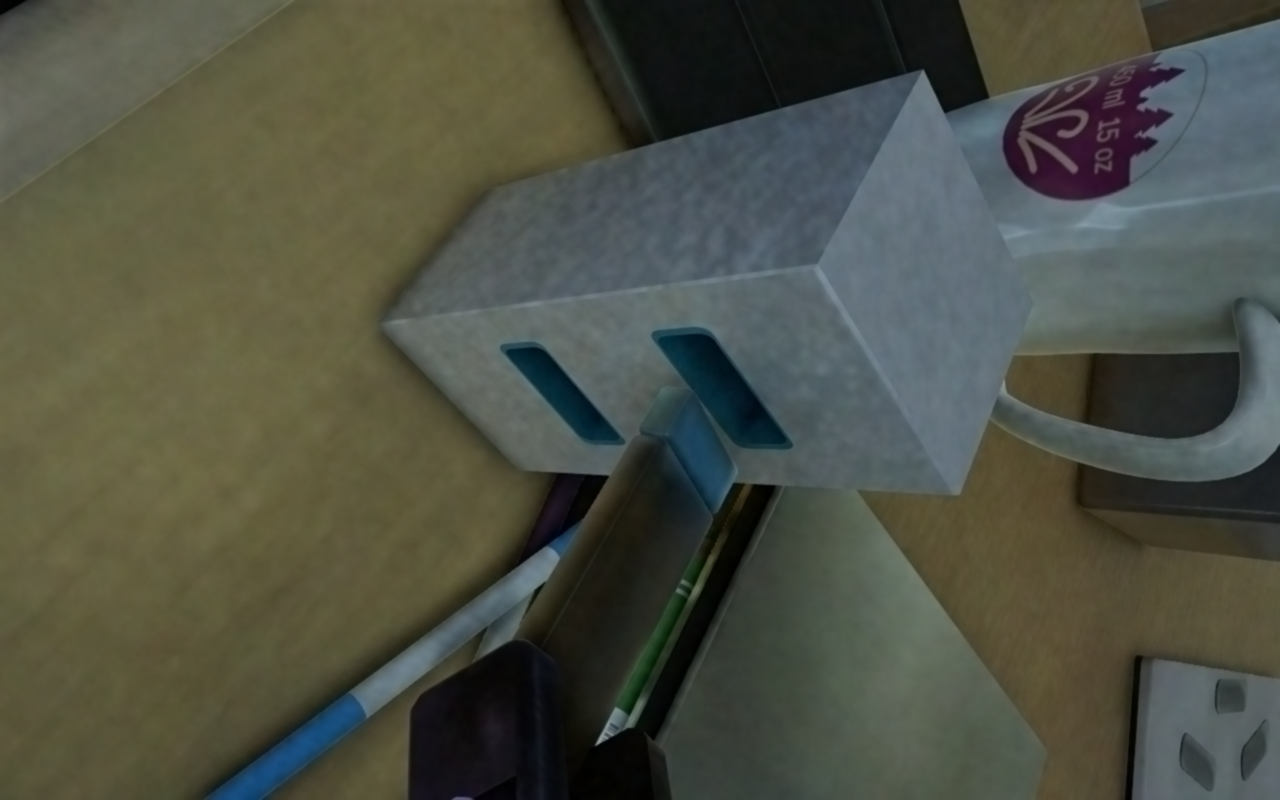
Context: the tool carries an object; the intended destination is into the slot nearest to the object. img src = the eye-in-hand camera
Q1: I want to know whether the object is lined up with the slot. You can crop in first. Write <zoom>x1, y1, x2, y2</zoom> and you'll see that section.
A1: <zoom>400, 210, 940, 750</zoom>
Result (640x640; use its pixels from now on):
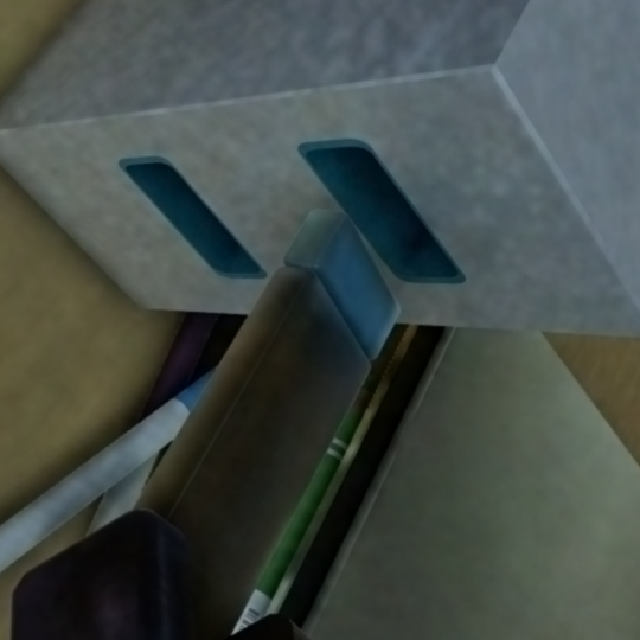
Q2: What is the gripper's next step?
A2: Twist the object 11 degrees anticlockwise, as seen from its back end. Then slide it straight in.
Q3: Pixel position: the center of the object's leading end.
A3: [359, 258]
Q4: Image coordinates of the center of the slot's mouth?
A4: [383, 215]
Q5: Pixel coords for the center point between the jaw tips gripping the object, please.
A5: [179, 604]
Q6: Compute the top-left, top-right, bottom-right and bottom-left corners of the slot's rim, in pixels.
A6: [300, 150], [365, 145], [462, 277], [398, 276]
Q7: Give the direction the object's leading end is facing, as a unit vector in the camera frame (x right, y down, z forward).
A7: [0.46, -0.76, 0.47]
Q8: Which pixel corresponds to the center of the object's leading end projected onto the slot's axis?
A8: [359, 258]
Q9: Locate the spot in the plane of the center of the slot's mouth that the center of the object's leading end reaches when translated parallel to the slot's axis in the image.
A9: [384, 215]
